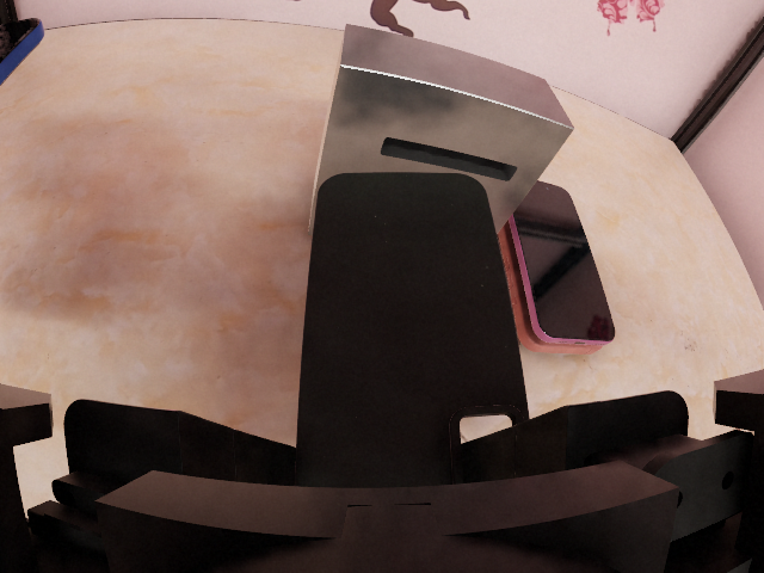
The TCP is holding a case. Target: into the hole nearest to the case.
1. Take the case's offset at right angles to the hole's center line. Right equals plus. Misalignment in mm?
-26.0 mm

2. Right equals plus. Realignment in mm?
26.0 mm

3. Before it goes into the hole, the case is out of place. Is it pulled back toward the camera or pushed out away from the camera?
Pulled back

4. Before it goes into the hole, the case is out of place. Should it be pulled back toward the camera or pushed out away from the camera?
Pushed out

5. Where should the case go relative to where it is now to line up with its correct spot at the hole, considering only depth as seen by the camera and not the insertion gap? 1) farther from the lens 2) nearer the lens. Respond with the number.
1

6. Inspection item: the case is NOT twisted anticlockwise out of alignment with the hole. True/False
False

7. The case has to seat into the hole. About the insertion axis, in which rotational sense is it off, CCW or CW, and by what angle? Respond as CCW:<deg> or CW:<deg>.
CCW:14

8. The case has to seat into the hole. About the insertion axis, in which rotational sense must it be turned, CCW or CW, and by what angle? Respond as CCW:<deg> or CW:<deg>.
CW:14
